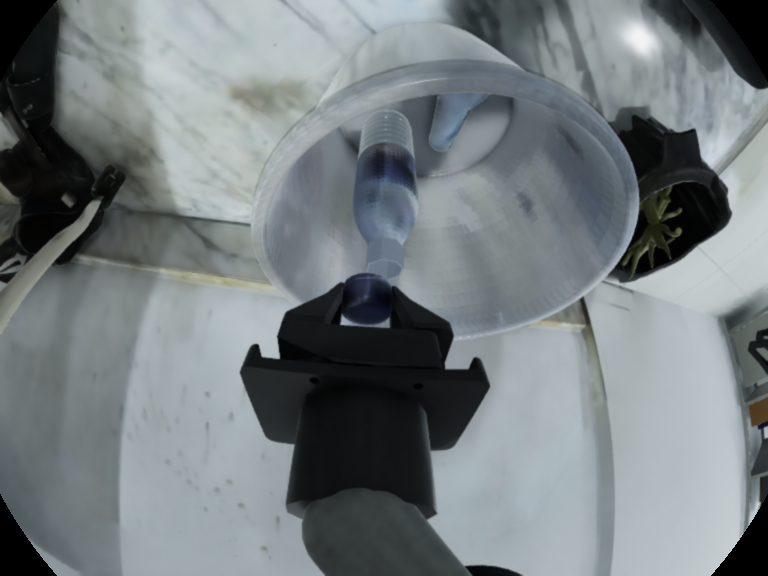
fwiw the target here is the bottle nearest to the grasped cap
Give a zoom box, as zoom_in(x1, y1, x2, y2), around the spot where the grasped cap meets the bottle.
zoom_in(300, 190, 440, 330)
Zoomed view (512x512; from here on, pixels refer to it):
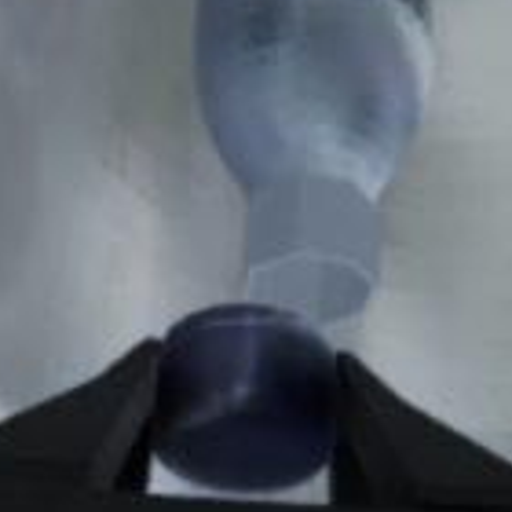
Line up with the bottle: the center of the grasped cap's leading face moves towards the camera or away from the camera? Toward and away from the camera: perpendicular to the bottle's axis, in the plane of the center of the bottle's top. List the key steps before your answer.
Leading end at [247, 351], bottle at [309, 292]
Gap along the axis ≈ 19.4 mm
Pushed straight on, it lands at [251, 268]
Its miss has a component of 21.7 px towards the camera
Scale that way ≈ 2.71 px/mm
Offset = 21.7 / 2.71 = 8.0 mm
Answer: Away
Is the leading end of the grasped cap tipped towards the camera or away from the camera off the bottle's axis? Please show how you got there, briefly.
If it were straight, the grasped cap would be seen about 60° from end-on
It's seen about 54° from end-on
Its back end leans 60 - 54 = 6° towards the camera, so its leading end points away from the camera
Answer: Away
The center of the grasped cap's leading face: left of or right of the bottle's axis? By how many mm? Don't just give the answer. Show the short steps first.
Leading end at [247, 351], bottle at [309, 292]
Gap along the axis ≈ 19.4 mm
Pushed straight on, it lands at [251, 268]
Its miss has a component of 59.4 px left
Scale that way ≈ 4.85 px/mm
Offset = 59.4 / 4.85 = 12.2 mm
Answer: 12.2 mm left
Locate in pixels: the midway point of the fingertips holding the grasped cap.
[246, 372]
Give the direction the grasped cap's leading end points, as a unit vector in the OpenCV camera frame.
[0.02, -0.81, 0.58]
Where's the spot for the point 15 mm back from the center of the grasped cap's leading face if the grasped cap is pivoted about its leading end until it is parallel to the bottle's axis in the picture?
[244, 420]
